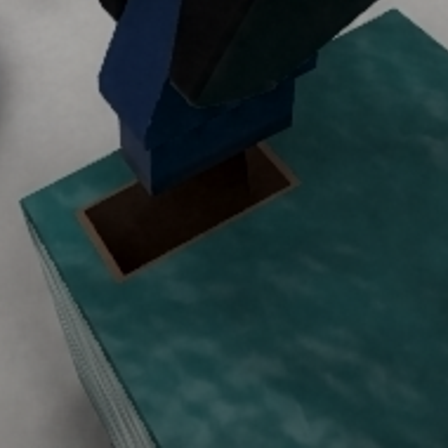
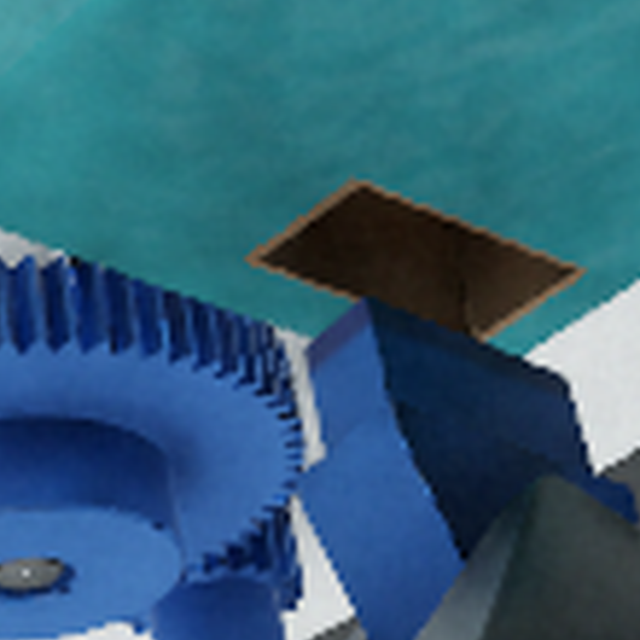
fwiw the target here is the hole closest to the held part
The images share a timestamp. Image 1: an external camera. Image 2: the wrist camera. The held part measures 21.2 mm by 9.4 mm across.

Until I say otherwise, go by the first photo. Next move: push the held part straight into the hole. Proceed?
No. Tilt the held part's tail end 7° left, pivoting on its leading end. Turn it 3° clockwise, as seen from its tail end. Move the held part 3 mm left and 1 mm away from the camera. Then push it straight in.
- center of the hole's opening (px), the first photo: (186, 197)
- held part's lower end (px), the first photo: (206, 140)
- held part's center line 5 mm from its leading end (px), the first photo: (207, 110)
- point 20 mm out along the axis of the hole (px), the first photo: (162, 77)
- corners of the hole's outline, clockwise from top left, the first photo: (83, 210), (241, 127), (291, 184), (124, 276)
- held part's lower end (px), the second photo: (438, 363)
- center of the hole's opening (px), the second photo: (421, 266)
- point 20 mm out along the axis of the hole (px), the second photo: (481, 519)
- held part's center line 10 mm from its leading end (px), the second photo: (467, 486)
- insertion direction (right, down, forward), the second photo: [-0.20, -0.74, 0.64]
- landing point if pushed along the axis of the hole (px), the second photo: (409, 242)
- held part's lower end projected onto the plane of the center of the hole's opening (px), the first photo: (216, 196)

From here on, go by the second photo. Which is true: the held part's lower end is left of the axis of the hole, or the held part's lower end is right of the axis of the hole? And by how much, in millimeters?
0 mm
